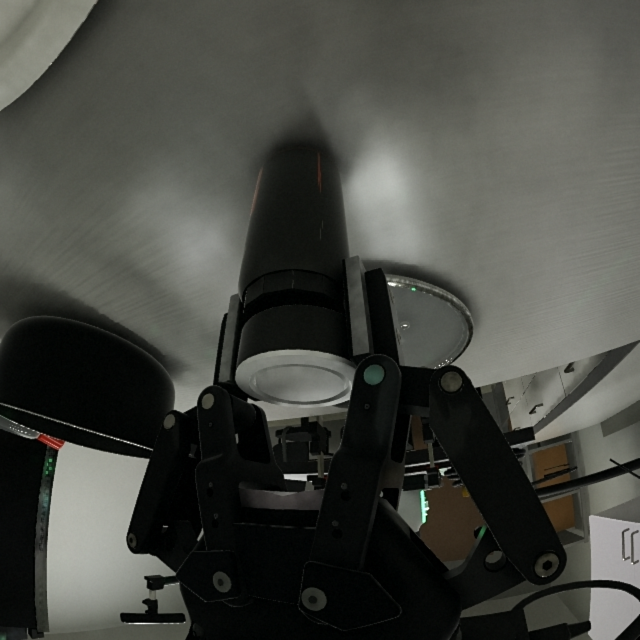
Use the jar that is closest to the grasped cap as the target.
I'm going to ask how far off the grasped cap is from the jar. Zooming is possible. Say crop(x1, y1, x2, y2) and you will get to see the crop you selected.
crop(230, 210, 430, 410)
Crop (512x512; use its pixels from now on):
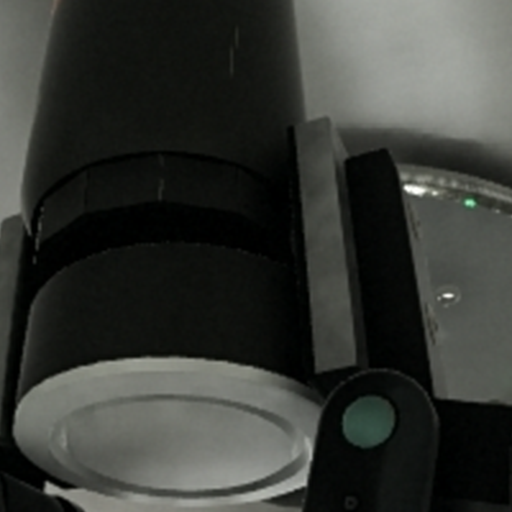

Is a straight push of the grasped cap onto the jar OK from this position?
Not yet. Tilt the grasped cap's rear end 4 degrees farther from the camera, pivoting on its leading end. Shift the grasped cap 2.5 mm left and 5.0 mm closer to the camera. Then guide it straight on.

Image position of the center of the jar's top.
(165, 282)

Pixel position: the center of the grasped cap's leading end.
(184, 336)

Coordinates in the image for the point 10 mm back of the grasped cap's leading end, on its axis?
(181, 403)

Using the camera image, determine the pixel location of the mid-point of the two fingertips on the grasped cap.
(185, 195)

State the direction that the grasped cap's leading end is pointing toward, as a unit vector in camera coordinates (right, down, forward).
[0.01, -0.82, 0.57]

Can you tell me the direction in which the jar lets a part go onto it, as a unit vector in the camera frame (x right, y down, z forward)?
[-0.02, -0.86, 0.52]

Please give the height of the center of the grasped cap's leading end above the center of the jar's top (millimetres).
5.3

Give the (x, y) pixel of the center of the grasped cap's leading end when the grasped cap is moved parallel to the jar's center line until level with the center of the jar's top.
(184, 301)

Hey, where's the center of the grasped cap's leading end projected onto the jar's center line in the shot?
(164, 317)

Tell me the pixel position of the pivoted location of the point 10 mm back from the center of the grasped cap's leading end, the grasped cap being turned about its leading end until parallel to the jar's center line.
(183, 405)

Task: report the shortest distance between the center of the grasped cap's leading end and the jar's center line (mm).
5.6
